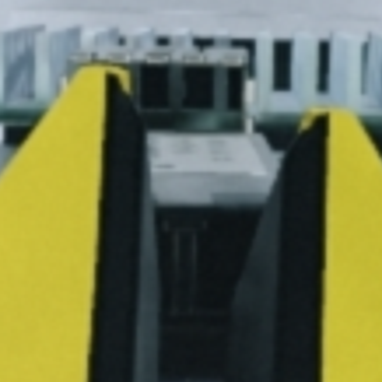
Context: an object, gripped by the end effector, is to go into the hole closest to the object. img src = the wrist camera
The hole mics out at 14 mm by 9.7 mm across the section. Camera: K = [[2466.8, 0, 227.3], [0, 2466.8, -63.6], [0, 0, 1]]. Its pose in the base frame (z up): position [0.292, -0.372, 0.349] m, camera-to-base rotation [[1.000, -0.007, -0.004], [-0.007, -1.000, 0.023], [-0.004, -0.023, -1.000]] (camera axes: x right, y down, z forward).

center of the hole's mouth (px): (155, 125)
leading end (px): (174, 185)
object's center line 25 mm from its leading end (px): (178, 219)
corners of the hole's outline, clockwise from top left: (68, 61), (245, 65), (242, 188), (65, 184)
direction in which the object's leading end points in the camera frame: [-0.03, 0.01, 1.00]
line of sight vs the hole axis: 4°
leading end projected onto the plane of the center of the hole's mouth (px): (175, 183)
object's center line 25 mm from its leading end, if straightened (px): (165, 213)
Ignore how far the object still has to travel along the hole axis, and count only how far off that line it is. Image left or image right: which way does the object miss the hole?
Image right
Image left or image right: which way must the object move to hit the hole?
Image left
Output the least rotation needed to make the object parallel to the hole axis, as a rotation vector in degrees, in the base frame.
[-1, -2, 0]
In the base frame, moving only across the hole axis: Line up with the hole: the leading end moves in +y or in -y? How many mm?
5 mm +y
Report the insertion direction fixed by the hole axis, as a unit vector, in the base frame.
[0.00, 0.00, -1.00]
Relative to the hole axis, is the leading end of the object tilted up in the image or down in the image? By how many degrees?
1° up
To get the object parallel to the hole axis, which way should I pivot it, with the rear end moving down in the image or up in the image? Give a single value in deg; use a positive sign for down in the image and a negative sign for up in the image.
-1
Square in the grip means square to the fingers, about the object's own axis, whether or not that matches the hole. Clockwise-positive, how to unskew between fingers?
+5°
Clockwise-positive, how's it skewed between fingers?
-5°
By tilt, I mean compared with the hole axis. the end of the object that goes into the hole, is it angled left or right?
left
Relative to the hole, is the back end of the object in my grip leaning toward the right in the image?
Yes
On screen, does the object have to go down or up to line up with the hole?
Up
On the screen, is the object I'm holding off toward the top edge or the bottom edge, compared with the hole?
bottom
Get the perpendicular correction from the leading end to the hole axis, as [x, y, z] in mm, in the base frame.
[-1.6, 4.6, 0.0]
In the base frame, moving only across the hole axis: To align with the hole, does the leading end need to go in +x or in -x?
-x
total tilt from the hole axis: 2°
